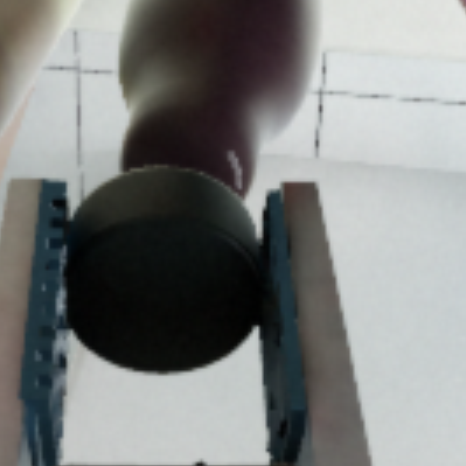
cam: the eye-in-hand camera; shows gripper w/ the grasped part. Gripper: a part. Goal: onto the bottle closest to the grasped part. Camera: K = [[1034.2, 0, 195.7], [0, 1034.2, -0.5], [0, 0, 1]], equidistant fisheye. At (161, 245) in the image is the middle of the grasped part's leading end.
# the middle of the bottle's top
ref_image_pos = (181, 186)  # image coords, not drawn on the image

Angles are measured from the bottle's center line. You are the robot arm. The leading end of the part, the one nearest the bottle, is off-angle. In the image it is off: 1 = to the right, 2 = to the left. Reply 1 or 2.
2
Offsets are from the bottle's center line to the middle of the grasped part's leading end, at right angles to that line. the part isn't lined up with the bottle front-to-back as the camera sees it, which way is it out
forward, toward the camera
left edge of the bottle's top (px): (127, 171)
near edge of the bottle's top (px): (194, 140)
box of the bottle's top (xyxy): [126, 137, 237, 231]
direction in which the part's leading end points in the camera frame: [-0.04, -0.38, 0.92]
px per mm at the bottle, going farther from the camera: 4.3
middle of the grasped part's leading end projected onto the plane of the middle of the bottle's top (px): (186, 157)
